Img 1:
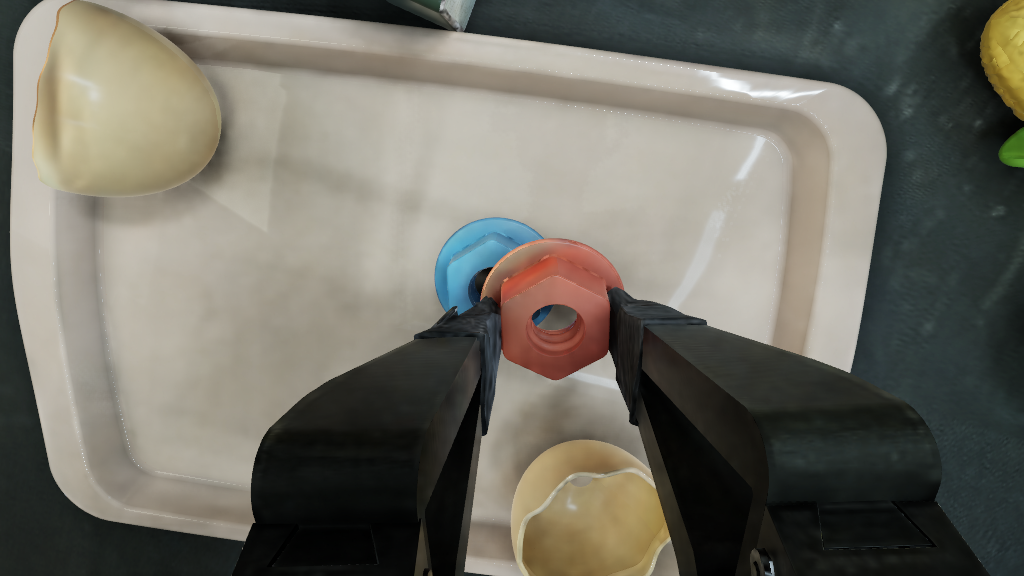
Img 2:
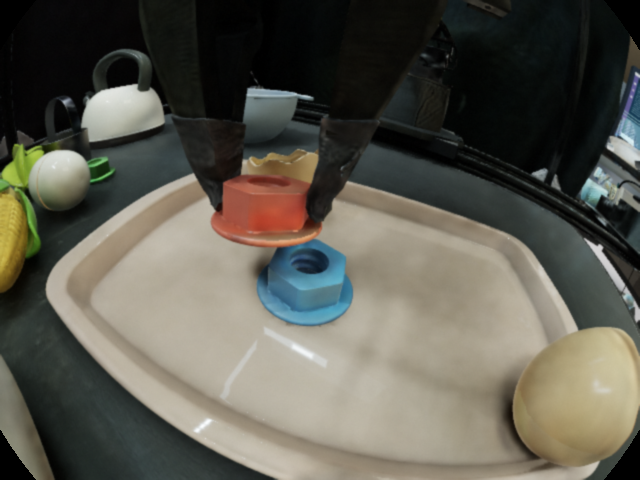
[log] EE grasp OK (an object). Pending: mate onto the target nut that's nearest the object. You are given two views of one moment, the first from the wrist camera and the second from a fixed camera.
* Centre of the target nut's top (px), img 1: (493, 291)
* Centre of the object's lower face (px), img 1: (552, 303)
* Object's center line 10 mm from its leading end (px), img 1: (554, 323)
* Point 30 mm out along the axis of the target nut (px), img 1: (482, 331)
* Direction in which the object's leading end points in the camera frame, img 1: [0.00, -0.43, 0.90]
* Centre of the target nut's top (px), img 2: (309, 260)
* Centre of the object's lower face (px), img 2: (266, 223)
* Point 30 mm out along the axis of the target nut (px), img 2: (323, 171)
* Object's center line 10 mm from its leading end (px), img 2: (268, 192)
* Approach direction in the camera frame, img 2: [-0.14, 0.81, 0.56]
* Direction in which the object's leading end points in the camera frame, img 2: [-0.13, 0.90, 0.41]
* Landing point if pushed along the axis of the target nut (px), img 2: (265, 250)
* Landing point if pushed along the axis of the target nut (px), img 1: (552, 291)
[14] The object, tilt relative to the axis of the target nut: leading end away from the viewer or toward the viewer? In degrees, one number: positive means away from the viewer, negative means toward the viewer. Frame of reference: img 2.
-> -10
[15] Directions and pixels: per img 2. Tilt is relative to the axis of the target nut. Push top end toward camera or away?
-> toward
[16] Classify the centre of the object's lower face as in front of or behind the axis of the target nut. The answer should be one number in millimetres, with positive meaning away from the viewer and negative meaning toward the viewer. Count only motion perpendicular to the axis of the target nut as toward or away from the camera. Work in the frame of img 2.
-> 3.2
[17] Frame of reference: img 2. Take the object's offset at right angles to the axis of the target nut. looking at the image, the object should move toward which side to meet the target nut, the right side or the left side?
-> the right side
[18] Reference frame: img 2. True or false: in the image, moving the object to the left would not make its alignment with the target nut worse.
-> False
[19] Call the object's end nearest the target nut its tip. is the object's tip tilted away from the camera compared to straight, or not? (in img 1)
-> no
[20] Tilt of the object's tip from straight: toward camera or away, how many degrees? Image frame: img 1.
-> Toward, 10°
